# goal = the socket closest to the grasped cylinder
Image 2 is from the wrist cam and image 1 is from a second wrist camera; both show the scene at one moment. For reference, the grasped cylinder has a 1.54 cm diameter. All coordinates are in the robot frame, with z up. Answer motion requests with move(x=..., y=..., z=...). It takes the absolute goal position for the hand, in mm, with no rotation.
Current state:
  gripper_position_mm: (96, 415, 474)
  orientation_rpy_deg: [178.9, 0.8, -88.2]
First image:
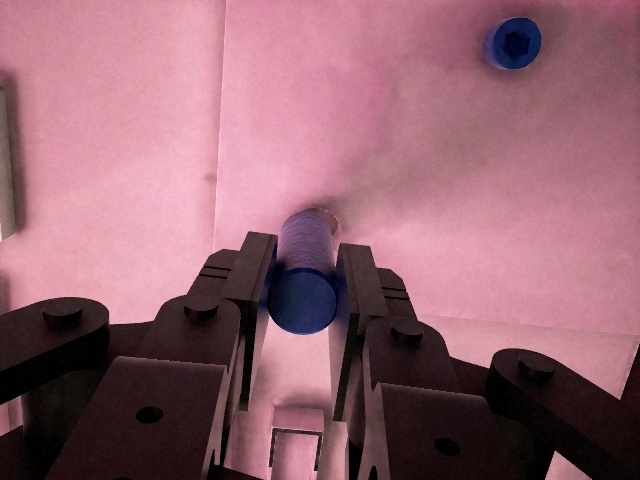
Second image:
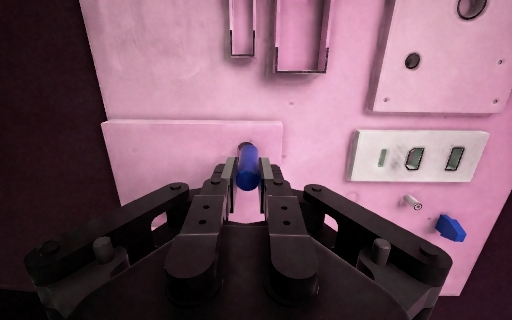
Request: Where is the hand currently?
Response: (96, 415, 474)

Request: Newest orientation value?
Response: [178.9, 0.8, -88.2]
